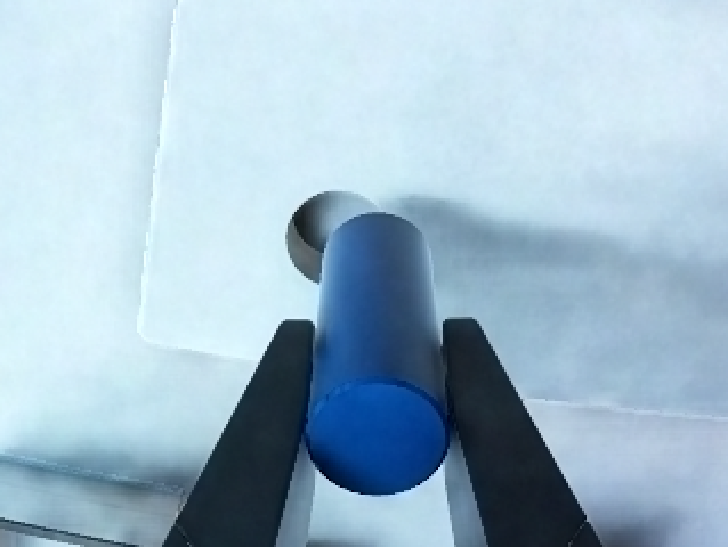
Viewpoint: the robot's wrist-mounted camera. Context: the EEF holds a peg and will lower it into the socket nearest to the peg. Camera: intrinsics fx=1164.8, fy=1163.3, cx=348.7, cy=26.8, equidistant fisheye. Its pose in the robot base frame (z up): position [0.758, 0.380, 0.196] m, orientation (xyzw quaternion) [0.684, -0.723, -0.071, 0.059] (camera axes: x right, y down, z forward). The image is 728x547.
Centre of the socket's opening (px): (338, 240)
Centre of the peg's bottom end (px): (377, 260)
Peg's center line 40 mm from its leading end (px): (378, 398)
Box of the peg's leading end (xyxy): [323, 211, 431, 308]
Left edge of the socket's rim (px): (286, 239)
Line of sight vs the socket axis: 21 degrees
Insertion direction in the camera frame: [0.01, -0.18, 0.98]
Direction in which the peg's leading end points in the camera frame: [0.02, -0.22, 0.98]
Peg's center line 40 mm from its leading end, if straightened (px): (380, 387)
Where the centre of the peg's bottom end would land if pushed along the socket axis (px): (376, 228)
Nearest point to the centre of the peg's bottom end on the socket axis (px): (336, 273)
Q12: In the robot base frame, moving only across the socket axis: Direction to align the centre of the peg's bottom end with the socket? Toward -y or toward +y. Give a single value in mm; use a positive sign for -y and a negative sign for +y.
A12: -6.1
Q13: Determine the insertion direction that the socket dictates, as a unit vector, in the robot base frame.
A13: [0.00, 0.00, -1.00]
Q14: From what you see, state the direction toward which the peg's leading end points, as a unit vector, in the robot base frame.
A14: [0.04, -0.01, -1.00]
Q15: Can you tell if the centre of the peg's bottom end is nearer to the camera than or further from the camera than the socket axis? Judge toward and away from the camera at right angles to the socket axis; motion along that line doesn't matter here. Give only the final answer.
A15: Nearer
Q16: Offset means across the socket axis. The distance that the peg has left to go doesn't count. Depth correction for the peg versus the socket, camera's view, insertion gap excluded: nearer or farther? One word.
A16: farther
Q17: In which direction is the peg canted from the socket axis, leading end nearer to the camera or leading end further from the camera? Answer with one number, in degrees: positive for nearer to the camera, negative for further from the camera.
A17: 2
